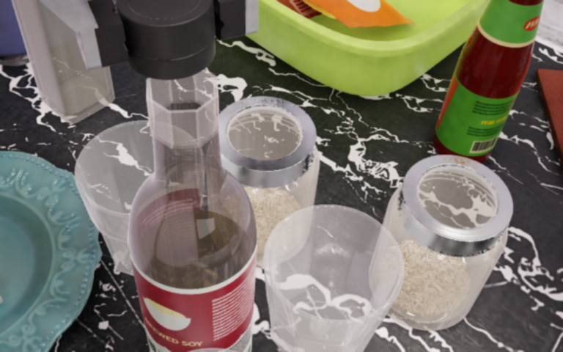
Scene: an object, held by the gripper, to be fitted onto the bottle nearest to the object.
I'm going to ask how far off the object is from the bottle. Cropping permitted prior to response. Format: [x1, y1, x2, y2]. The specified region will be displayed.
[60, 0, 260, 200]
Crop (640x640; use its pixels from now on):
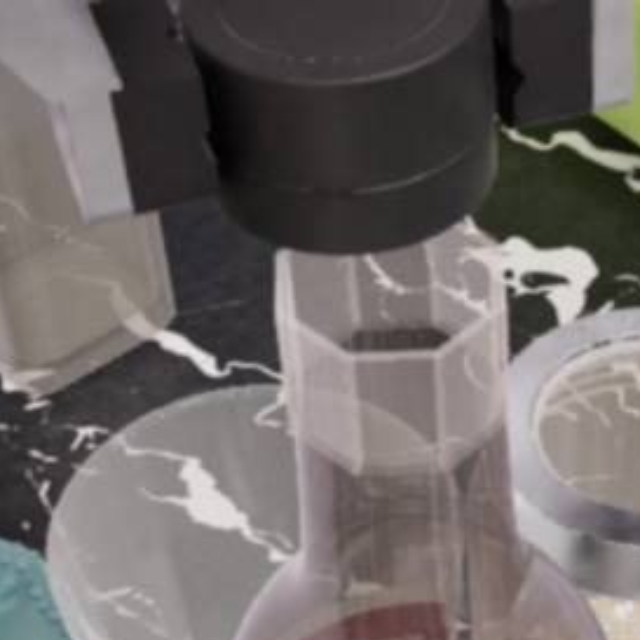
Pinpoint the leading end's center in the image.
(354, 168)
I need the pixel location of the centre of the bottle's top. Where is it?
(390, 280)
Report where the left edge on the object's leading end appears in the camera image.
(208, 179)
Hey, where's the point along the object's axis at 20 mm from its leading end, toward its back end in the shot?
(336, 18)
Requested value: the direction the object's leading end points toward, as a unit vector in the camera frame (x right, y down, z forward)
[-0.02, 0.69, 0.73]
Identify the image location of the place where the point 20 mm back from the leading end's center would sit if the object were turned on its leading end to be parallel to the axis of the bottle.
(341, 24)
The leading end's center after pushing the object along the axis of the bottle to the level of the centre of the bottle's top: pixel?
(362, 261)
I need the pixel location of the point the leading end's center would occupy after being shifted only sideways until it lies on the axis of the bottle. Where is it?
(383, 187)
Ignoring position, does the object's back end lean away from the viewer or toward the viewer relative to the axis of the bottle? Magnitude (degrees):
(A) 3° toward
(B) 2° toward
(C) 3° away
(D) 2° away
C
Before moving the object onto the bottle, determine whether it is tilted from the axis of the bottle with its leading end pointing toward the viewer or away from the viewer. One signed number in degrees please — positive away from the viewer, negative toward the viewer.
-3
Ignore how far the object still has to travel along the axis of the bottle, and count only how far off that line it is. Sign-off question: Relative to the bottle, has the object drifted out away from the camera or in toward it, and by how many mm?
Out away from the camera, 4 mm
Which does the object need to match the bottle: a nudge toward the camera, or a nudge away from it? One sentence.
It needs a nudge toward the camera.
